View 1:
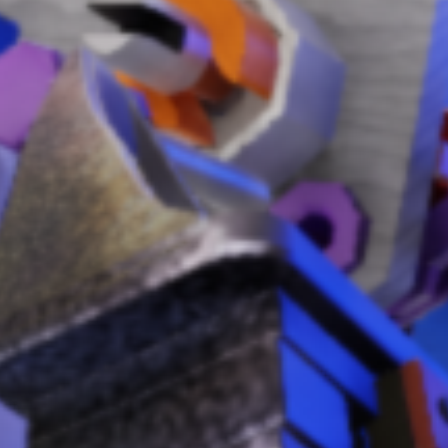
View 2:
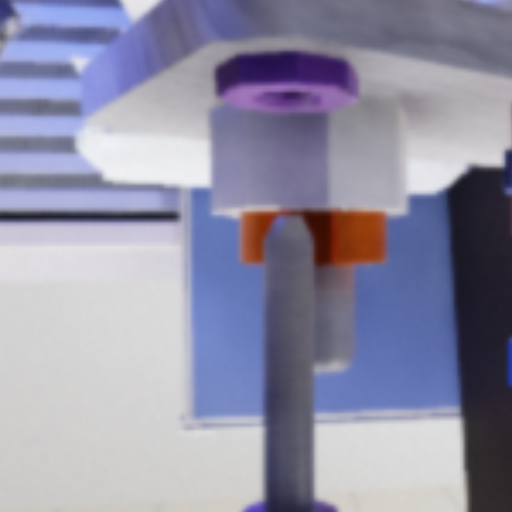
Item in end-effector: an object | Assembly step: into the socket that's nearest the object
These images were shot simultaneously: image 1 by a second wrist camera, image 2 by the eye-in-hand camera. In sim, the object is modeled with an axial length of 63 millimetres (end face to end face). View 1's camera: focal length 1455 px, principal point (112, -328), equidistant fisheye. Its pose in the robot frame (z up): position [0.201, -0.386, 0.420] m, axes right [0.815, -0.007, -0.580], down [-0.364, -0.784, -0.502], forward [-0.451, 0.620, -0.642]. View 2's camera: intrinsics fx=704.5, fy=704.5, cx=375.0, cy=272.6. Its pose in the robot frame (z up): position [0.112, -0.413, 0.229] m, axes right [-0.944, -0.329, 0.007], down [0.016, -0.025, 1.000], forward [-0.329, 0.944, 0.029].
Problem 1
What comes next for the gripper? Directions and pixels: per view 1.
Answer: Shift the object 1.6 mm down in the image and 1.3 mm toward the camera. Then push it straight in.
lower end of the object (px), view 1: (260, 200)
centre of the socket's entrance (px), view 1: (310, 232)
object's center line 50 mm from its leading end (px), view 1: (76, 120)
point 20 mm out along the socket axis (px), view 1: (249, 206)
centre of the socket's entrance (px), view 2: (288, 99)
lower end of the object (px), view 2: (288, 216)
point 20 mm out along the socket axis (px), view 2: (290, 246)
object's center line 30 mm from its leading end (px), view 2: (288, 430)
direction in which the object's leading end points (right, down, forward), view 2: [0.00, -1.00, 0.00]
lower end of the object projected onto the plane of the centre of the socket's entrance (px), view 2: (287, 103)
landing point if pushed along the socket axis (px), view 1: (307, 221)
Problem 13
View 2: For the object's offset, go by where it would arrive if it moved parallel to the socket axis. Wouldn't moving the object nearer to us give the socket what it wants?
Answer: Yes
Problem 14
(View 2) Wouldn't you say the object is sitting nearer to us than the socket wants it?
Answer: No
